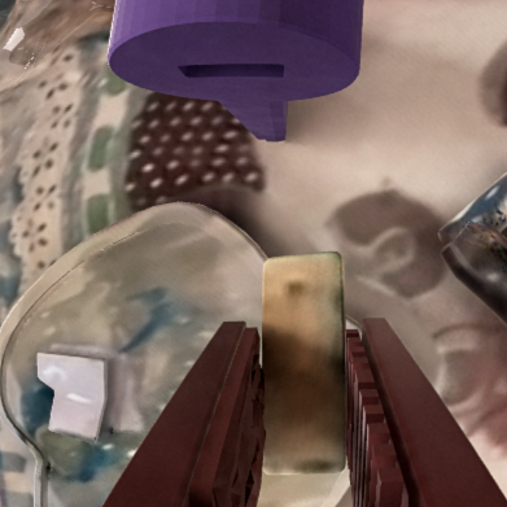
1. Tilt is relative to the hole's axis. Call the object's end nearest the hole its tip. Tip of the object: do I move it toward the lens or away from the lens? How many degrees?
Toward the lens, 7.3°
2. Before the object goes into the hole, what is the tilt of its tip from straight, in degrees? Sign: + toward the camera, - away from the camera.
-7.3°
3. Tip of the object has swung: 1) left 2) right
1
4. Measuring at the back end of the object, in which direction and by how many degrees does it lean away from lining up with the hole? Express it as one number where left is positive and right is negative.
-4.2°
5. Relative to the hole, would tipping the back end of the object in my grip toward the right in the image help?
No
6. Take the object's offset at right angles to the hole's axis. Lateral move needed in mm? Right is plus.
-13.2 mm
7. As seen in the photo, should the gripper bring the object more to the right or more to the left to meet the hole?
It should bring it more to the left.
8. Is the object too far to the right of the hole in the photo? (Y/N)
Y
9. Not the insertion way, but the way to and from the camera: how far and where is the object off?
6.5 mm too far from the camera
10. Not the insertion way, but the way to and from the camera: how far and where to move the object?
6.5 mm closer to the camera
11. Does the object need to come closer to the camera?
Yes.
